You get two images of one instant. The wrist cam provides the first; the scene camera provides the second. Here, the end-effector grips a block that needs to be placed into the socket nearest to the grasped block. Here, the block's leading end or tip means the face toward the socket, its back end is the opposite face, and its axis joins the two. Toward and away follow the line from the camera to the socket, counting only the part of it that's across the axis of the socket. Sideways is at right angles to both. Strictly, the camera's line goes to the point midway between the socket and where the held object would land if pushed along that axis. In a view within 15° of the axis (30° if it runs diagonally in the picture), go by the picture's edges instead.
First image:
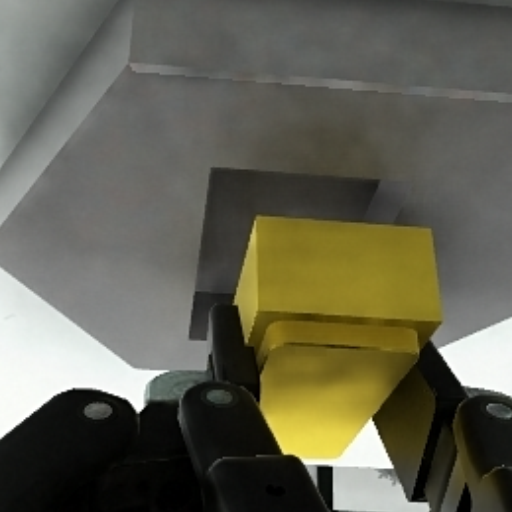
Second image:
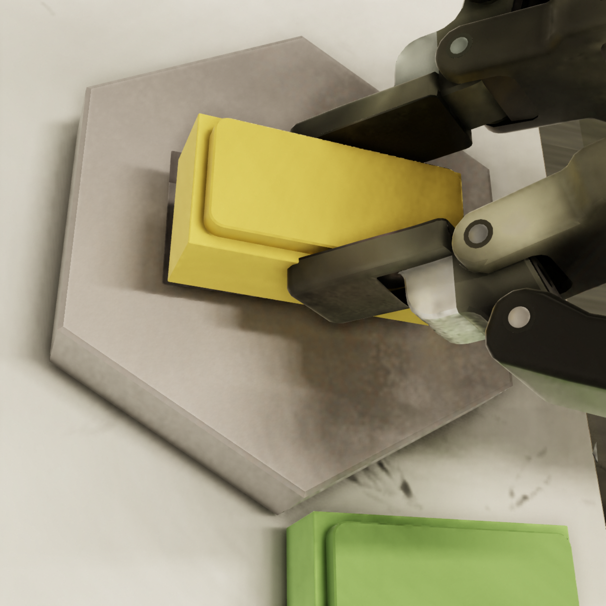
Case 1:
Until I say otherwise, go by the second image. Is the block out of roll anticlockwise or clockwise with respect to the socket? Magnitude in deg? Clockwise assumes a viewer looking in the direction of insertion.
Clockwise, 1°
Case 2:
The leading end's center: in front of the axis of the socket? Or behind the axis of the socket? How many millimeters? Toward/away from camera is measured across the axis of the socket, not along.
In front, 6 mm
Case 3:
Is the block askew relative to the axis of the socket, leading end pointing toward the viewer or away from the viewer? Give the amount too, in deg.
0°
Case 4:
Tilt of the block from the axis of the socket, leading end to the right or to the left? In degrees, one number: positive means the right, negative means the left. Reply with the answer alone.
-1
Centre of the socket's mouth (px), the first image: (280, 275)
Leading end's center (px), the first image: (306, 309)
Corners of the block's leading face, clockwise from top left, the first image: (256, 214), (431, 227), (340, 375), (216, 368)
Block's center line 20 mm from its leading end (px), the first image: (309, 394)
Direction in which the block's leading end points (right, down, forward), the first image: [0.02, -0.91, 0.42]
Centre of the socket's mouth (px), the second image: (303, 237)
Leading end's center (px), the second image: (305, 243)
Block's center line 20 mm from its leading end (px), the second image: (337, 203)
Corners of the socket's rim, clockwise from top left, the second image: (171, 150), (423, 198), (432, 322), (161, 283)
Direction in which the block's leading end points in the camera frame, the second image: [-0.35, 0.39, 0.86]
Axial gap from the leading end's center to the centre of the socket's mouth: 7 mm
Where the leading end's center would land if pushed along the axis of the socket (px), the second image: (296, 257)
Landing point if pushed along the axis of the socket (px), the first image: (305, 281)
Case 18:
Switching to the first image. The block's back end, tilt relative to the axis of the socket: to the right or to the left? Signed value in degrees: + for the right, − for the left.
1
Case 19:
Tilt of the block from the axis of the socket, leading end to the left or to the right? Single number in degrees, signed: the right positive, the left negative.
-1
